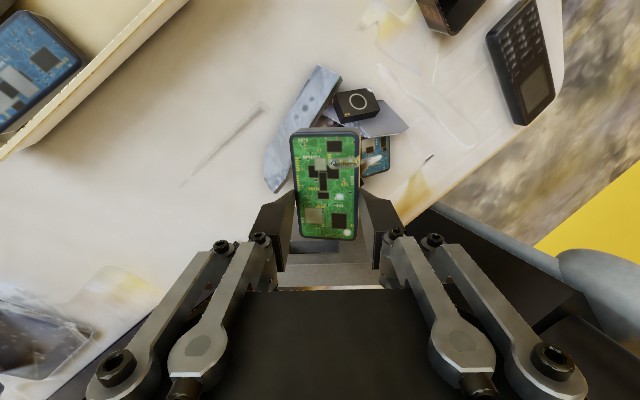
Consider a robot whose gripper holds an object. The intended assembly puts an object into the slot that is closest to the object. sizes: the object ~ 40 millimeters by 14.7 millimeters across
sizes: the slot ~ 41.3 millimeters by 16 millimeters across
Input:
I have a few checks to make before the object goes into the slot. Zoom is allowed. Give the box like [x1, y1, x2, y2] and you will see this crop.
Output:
[240, 60, 440, 260]
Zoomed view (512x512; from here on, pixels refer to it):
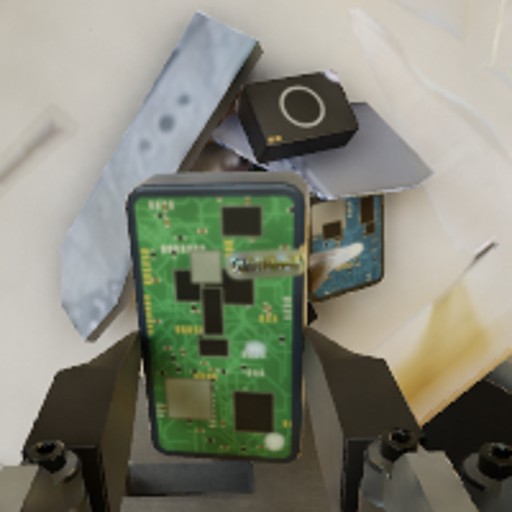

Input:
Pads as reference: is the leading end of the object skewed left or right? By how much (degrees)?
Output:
0°

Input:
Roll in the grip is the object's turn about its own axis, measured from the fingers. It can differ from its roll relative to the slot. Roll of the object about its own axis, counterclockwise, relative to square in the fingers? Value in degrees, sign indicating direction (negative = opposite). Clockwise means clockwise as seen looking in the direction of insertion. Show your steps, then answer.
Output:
Across its leading end, its midline runs from (163, 442) to (296, 450)
Square in the fingers, that would run from (162, 448) to (295, 443)
So it's rolled about 10° clockwise
Answer: -10

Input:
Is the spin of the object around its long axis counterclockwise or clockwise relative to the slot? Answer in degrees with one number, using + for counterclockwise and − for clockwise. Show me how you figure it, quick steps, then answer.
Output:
Across its leading end, its midline runs from (163, 442) to (296, 450)
Matched to the slot, that would run from (162, 448) to (295, 444)
So it's rolled about 9° clockwise
Answer: -9

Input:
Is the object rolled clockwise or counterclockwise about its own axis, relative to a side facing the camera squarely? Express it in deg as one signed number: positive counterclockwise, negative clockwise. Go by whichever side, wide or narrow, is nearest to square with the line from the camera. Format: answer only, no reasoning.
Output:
-10

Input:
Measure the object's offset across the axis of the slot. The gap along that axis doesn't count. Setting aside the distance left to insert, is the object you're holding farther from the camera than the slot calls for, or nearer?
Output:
Nearer

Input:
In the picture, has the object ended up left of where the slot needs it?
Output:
No
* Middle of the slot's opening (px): (186, 478)
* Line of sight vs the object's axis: 55°
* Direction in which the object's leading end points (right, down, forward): [0.05, 0.89, 0.45]
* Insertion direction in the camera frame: [0.06, 0.89, 0.46]
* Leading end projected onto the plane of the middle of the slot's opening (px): (231, 502)
